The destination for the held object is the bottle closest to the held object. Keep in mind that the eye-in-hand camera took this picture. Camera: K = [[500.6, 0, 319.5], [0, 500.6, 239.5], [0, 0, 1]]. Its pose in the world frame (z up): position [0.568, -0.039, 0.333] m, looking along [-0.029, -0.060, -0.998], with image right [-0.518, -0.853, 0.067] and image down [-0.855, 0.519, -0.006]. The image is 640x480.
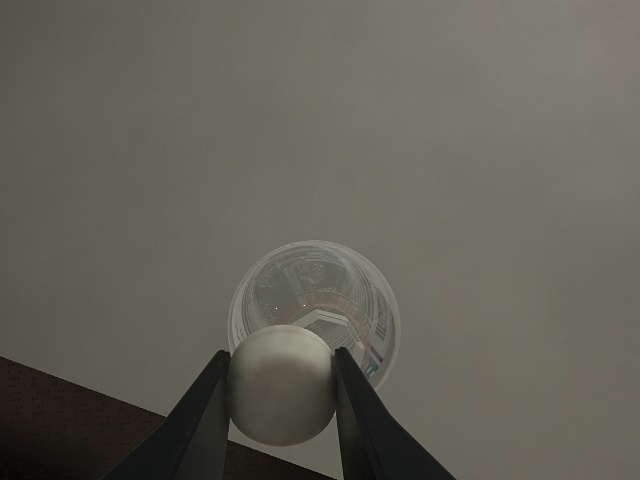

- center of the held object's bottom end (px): (282, 374)
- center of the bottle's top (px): (324, 355)
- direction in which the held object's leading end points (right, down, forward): [-0.06, -0.28, 0.96]
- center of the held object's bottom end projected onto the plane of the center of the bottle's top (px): (283, 367)
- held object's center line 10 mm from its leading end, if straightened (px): (282, 384)
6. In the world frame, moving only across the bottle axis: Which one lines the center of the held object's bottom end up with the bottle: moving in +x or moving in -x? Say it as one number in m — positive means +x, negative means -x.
-0.0033
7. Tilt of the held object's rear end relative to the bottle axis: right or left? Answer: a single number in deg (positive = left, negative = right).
0.4
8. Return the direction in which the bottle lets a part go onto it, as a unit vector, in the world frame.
[0.00, 0.00, -1.00]
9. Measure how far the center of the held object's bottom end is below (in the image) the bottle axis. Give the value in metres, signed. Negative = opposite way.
0.0031
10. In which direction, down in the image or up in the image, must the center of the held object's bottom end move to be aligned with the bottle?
up
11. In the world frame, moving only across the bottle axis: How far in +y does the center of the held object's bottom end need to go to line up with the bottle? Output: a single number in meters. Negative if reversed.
-0.0114
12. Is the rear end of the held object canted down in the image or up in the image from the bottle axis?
down
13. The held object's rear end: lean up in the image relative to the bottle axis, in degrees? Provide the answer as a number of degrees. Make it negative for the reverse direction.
-16.9
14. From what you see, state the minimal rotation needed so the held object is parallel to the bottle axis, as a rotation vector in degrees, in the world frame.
[9, 14, 0]
